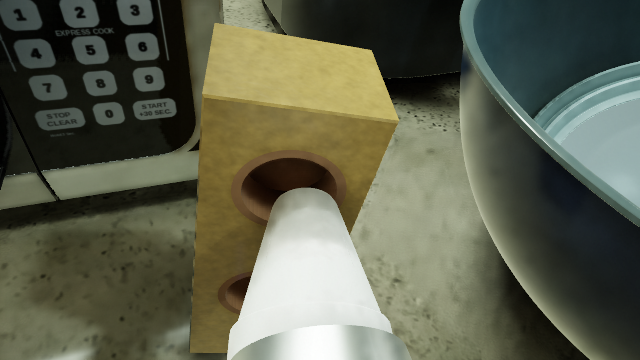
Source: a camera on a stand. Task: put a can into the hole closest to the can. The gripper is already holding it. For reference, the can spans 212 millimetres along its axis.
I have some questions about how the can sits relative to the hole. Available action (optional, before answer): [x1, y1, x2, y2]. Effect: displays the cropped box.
[160, 120, 400, 360]
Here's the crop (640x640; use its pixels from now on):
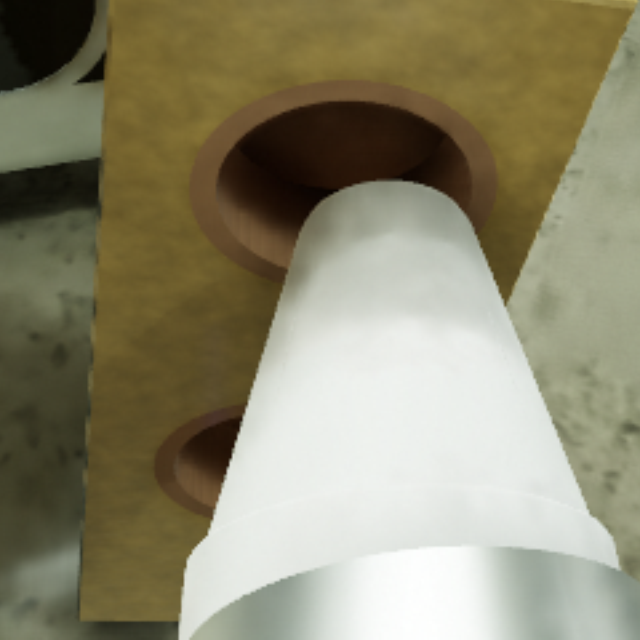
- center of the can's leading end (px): [385, 220]
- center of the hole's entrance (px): [345, 194]
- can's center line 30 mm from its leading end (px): [401, 480]
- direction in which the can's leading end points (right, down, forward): [-0.07, -0.73, 0.68]
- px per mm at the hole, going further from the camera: 6.5
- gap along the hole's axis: 3.6 mm
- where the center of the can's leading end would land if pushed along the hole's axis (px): [382, 196]
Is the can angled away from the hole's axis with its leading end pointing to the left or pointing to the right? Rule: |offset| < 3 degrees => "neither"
neither
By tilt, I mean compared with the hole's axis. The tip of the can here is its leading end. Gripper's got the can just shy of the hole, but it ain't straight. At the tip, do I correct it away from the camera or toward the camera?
Away
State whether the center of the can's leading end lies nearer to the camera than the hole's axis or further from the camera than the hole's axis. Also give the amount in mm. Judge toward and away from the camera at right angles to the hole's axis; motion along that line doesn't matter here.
further, 0.8 mm
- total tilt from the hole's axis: 4 degrees
